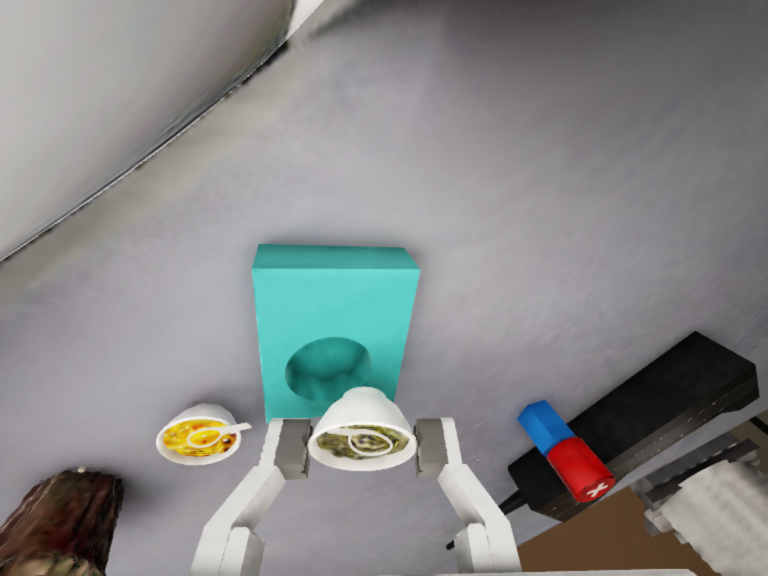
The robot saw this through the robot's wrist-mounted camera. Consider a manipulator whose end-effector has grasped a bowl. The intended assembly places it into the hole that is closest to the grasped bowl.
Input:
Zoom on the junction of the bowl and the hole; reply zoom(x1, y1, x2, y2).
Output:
zoom(200, 310, 450, 560)
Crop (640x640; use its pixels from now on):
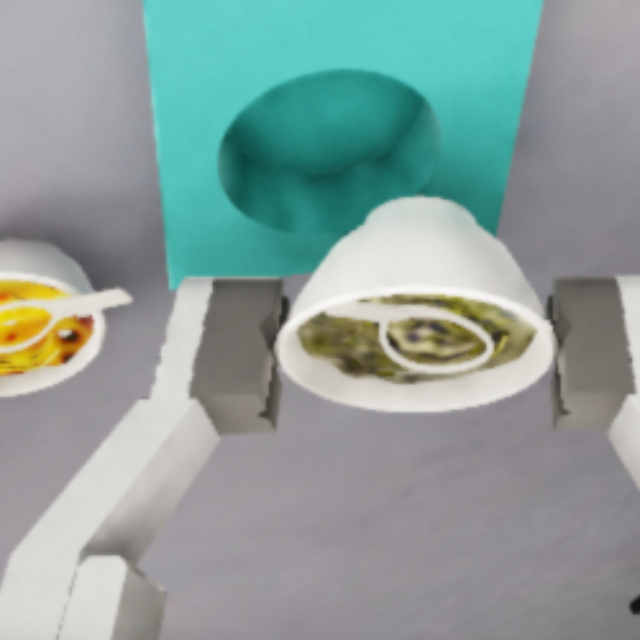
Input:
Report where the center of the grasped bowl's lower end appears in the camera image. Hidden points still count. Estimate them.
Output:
x=420, y=228
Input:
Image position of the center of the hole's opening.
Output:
x=333, y=157
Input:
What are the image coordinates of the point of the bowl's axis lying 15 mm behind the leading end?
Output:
x=418, y=314
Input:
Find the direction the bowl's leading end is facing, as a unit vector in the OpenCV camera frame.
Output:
[-0.02, -0.64, 0.77]
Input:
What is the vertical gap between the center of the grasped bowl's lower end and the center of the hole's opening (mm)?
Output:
20
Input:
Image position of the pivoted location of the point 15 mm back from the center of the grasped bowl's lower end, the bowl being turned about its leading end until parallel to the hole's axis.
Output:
x=438, y=303
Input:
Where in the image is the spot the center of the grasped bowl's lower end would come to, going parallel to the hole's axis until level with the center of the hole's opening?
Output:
x=402, y=148
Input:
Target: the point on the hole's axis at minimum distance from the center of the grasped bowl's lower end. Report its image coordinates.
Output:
x=344, y=239
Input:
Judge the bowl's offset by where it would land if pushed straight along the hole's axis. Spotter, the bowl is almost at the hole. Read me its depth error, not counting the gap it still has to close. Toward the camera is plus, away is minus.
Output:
-2 mm
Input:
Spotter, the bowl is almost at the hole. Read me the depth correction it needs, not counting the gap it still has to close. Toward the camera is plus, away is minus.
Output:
+2 mm
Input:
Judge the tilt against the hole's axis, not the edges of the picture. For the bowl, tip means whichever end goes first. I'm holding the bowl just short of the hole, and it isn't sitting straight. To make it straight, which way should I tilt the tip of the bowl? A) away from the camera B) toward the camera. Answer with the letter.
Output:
A
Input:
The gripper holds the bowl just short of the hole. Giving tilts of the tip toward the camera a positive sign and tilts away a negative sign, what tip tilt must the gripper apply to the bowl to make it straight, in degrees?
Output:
-8.4°
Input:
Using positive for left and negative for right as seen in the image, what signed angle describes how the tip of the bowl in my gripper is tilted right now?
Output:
-12.8°
